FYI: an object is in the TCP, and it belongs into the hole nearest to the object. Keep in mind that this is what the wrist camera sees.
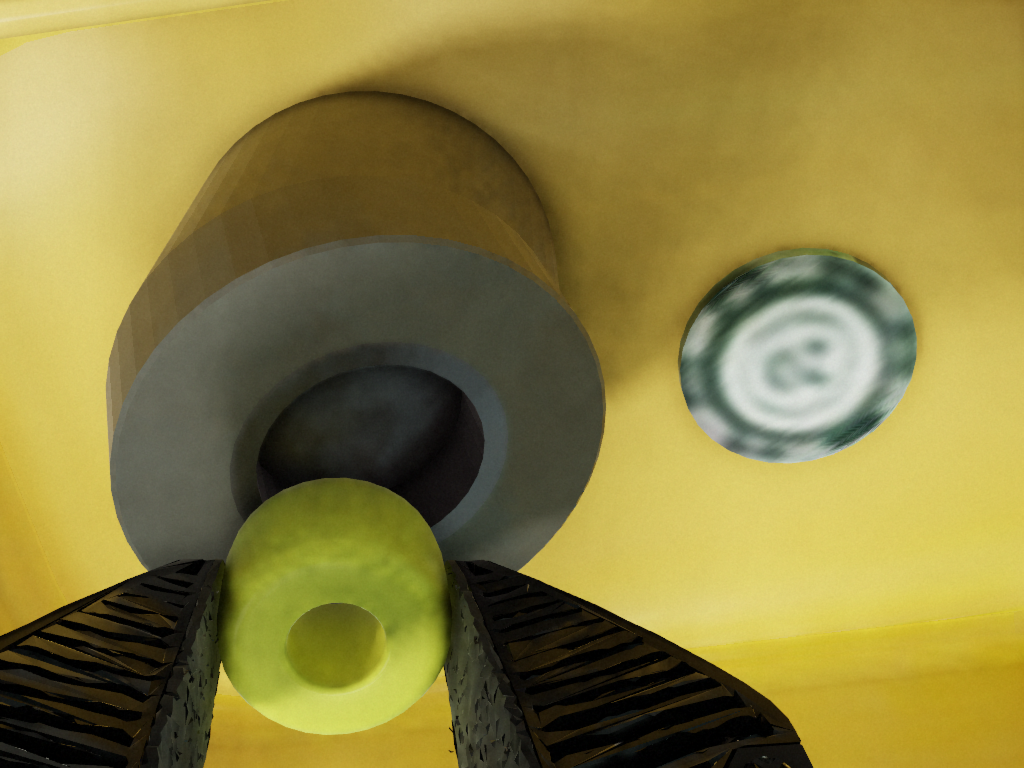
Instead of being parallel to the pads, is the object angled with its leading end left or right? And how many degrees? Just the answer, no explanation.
0 degrees

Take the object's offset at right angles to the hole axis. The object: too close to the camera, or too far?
Too far

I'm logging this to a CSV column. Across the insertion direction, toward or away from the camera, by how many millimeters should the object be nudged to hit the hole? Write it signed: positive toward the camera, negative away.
9.9

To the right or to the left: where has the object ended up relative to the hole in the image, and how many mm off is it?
To the left, 8.6 mm

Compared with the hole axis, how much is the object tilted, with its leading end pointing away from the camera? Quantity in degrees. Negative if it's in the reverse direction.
14

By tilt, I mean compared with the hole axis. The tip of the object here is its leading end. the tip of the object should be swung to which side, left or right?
left

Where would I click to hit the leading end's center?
(335, 563)

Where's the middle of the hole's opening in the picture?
(373, 462)

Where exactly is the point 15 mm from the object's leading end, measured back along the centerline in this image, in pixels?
(336, 628)

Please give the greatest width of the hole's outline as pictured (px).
233 px

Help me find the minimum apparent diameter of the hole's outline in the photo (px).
179 px

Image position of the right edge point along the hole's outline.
(483, 428)

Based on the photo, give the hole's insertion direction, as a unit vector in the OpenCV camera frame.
[-0.30, -0.55, 0.78]

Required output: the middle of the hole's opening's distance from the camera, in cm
15.8 cm

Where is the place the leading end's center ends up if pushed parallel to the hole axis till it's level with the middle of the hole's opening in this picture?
(327, 536)
